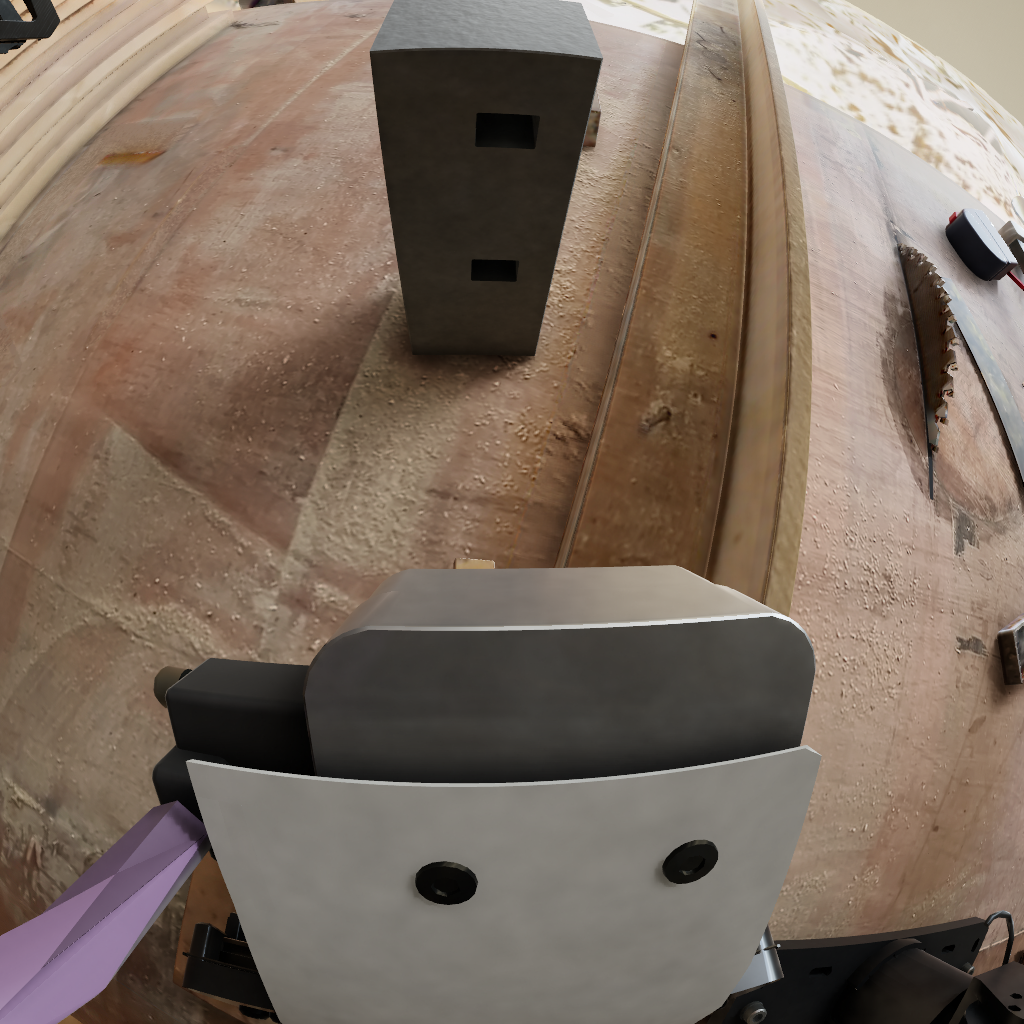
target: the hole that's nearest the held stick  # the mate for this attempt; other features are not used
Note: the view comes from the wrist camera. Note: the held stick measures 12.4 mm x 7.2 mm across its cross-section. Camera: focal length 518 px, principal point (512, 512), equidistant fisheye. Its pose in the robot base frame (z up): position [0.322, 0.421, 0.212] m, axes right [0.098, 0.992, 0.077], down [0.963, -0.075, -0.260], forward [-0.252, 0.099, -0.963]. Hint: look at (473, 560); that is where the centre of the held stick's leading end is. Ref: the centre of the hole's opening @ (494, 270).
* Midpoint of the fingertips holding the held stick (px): (475, 688)
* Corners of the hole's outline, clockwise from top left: (471, 259), (519, 260), (516, 281), (470, 280)
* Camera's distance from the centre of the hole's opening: 20.1 cm
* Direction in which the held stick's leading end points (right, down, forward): [-0.02, -0.96, 0.28]
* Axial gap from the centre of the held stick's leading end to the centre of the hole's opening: 106.3 mm
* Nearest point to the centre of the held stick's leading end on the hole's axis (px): (497, 553)
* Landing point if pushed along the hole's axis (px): (475, 288)
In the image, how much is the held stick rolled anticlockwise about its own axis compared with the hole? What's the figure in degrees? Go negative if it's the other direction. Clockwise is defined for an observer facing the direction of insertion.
-6
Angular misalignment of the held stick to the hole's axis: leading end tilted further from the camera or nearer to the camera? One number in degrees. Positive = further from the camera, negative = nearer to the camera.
1
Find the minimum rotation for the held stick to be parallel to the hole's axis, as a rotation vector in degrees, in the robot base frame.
[0, 1, 0]
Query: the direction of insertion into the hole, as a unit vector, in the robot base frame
[-1.00, 0.08, 0.00]
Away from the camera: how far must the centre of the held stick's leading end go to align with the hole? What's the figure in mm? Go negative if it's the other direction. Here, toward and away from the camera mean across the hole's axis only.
-11.0
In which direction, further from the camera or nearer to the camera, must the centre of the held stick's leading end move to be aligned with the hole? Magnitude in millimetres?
Nearer, 11.0 mm
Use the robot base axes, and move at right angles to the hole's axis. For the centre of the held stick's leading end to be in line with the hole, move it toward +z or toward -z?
+z
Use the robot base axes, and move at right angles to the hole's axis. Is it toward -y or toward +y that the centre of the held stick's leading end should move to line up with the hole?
+y
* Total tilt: 1 deg
